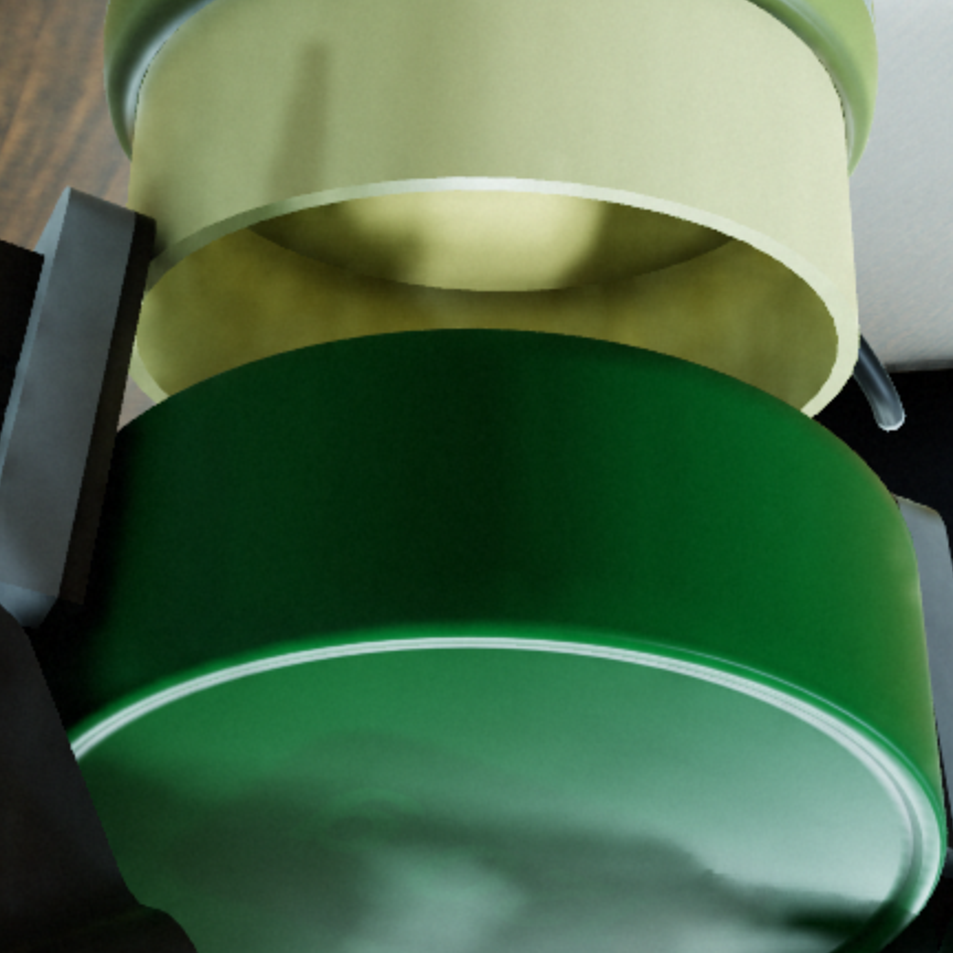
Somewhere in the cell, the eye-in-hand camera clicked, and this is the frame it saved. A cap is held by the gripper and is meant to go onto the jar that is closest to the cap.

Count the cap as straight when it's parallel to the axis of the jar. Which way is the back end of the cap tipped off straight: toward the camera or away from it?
The back end is tipped toward the camera.

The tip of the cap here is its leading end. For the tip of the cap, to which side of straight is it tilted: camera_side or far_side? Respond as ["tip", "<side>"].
["tip", "far_side"]
